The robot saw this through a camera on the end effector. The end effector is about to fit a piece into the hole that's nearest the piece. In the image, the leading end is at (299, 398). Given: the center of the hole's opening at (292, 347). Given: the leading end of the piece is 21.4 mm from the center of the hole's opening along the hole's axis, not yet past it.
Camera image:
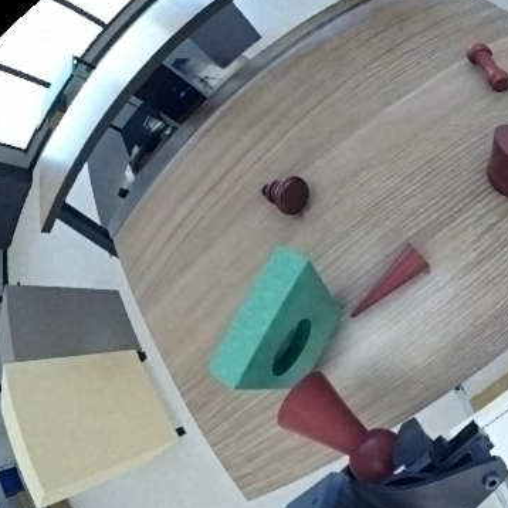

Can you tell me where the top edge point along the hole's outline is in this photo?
(310, 320)
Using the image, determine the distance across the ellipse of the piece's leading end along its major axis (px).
68
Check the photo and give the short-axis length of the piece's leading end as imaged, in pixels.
24
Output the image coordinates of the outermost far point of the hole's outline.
(300, 354)
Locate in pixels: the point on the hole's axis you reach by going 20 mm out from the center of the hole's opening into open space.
(320, 364)
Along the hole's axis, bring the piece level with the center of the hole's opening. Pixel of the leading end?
(268, 378)
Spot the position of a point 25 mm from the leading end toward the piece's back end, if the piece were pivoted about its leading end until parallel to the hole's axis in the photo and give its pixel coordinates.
(337, 421)
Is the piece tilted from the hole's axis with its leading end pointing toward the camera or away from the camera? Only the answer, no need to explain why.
away
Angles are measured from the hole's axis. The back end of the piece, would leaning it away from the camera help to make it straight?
Yes
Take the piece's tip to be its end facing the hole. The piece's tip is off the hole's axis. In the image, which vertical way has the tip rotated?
Up
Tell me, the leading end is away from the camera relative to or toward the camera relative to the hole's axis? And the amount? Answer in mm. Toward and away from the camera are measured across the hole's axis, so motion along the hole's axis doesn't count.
Hard to tell from this view: probably between 15 mm toward and 4 mm toward. I'd look again from closer, or from another side.
